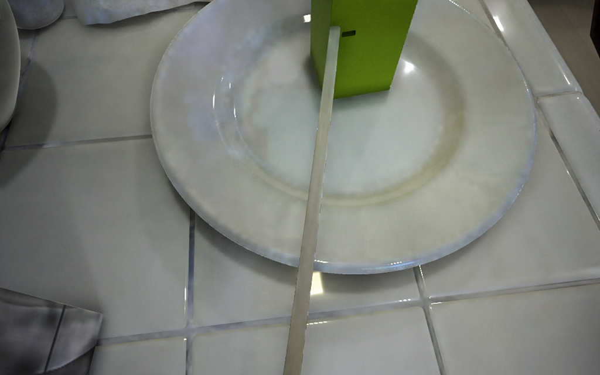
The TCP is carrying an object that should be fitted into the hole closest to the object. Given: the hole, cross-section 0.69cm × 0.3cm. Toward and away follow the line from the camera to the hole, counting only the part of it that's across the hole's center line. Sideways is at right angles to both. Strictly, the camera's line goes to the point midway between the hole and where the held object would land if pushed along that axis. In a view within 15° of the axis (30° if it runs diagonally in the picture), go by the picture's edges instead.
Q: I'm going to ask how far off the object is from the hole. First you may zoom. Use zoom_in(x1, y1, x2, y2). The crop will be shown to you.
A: zoom_in(280, 0, 380, 100)
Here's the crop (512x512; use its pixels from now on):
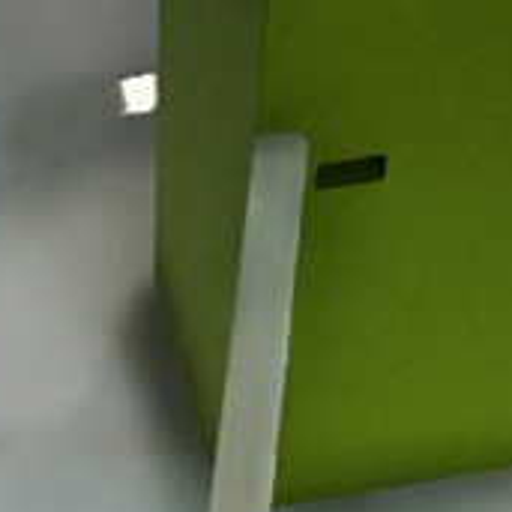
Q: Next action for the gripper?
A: Tilt the object's tail end 18° right and 8° away from the camera, pivoting on its leading end. Roll it 4° clockwise, as seen from its tail end. Shift the object 0.005 m right and 0.008 m away from the camera. Then push it straight in.
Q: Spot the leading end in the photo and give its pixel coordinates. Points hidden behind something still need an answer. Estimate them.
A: (282, 139)
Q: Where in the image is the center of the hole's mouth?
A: (350, 172)
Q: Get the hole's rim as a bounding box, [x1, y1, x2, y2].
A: [313, 153, 388, 191]
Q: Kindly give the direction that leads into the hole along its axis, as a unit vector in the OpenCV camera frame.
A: [-0.20, -0.88, 0.43]
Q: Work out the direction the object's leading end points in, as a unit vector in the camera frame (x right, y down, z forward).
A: [0.13, -0.89, 0.44]
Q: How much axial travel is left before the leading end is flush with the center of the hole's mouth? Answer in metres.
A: 0.001 m
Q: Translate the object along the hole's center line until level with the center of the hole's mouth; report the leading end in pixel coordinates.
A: (278, 129)
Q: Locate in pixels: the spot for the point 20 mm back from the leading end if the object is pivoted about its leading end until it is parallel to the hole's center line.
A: (339, 297)
